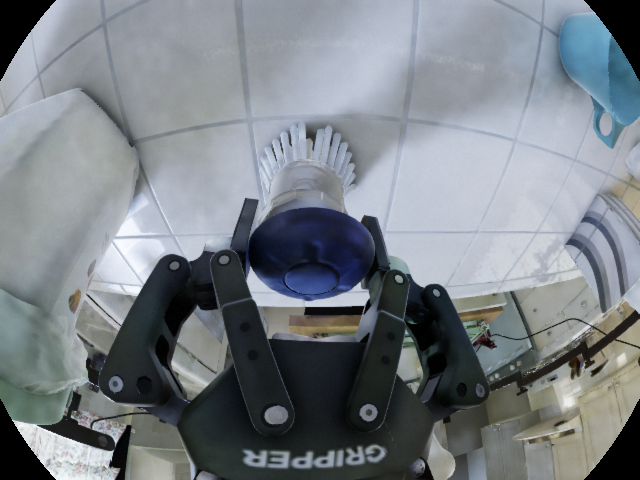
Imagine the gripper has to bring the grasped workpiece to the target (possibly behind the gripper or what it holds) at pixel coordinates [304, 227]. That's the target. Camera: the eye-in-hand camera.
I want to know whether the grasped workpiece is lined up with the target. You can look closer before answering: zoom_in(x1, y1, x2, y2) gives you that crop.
zoom_in(240, 110, 450, 320)
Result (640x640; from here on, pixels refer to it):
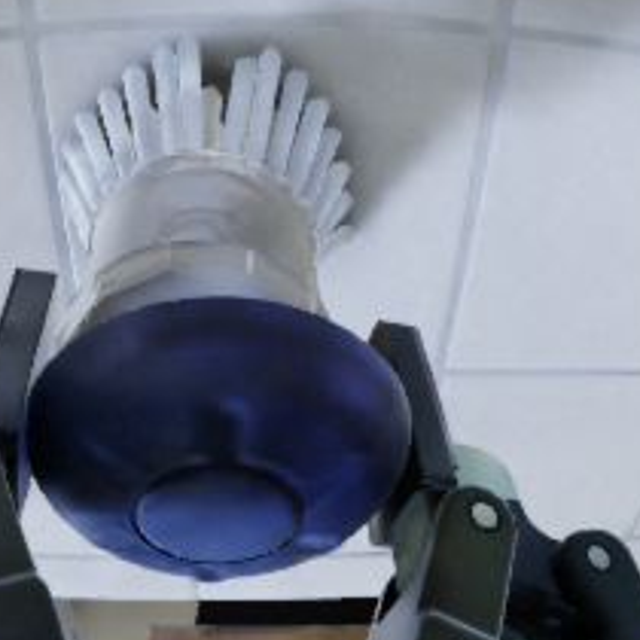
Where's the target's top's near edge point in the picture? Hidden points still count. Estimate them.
[201, 239]
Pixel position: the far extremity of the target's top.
[195, 448]
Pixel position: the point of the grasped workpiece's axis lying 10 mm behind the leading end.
[217, 497]
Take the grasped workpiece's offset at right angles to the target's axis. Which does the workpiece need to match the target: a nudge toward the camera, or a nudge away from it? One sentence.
It needs a nudge away from the camera.
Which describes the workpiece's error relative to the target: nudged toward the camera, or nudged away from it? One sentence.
It's nudged toward the camera.
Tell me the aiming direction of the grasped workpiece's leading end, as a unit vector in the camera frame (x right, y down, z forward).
[-0.03, -0.71, 0.70]
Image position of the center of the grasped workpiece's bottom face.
[217, 445]
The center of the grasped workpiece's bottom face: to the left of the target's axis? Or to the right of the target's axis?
Right
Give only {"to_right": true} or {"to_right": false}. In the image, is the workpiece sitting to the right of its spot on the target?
{"to_right": true}
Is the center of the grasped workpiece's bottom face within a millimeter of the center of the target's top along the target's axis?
No
